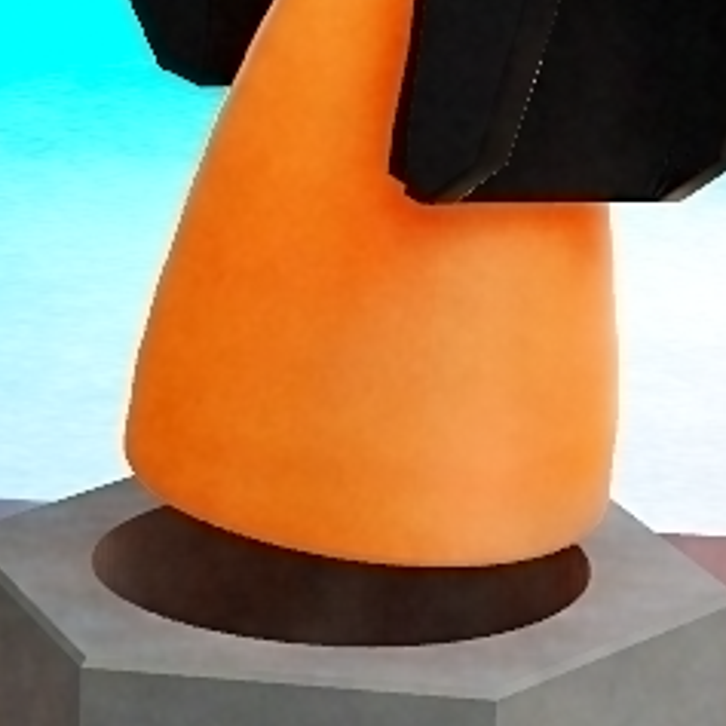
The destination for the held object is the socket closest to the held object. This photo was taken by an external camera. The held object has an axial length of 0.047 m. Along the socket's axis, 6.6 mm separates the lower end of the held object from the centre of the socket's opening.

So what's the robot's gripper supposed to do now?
Swing the held object's top 5° to the left and 2° further from the camera, pivoting on its lower end. Move the held object 1.4 mm to the left. Then push it straight in.
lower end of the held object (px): (369, 480)
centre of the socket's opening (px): (347, 561)
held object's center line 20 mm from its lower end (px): (402, 223)
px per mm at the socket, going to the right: 13.6
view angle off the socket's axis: 71°
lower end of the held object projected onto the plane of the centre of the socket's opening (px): (367, 564)
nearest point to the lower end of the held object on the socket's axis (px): (350, 477)
